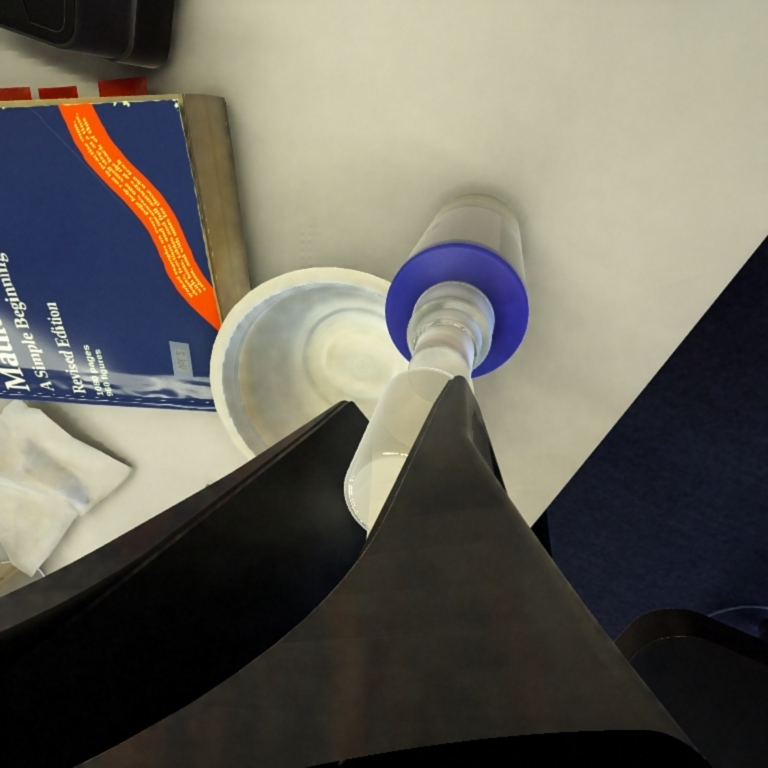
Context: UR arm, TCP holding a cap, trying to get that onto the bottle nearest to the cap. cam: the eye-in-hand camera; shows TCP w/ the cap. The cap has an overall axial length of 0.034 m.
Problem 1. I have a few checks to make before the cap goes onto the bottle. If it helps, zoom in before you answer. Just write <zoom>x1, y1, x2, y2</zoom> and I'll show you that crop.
<zoom>340, 300, 510, 470</zoom>
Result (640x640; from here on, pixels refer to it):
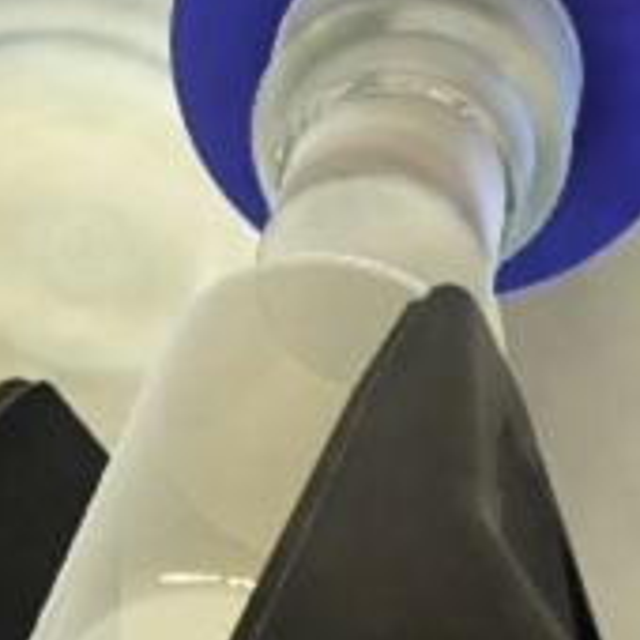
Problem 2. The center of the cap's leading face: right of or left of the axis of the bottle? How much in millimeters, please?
Left, 1 mm
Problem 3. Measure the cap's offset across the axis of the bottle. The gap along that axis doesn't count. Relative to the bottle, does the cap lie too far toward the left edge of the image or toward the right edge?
It lies too far toward the left edge.
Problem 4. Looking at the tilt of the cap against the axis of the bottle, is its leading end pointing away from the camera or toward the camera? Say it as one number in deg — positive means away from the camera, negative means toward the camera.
0
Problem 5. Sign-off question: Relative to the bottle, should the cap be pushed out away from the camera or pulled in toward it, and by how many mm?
Out away from the camera, 2 mm
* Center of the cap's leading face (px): (326, 416)
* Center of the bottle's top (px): (370, 288)
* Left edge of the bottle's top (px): (253, 257)
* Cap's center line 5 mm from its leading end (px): (314, 456)
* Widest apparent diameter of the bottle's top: 242 px
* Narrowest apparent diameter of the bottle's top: 215 px
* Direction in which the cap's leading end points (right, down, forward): [0.21, -0.43, 0.88]
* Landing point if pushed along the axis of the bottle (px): (367, 262)
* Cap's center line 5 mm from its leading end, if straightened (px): (315, 456)
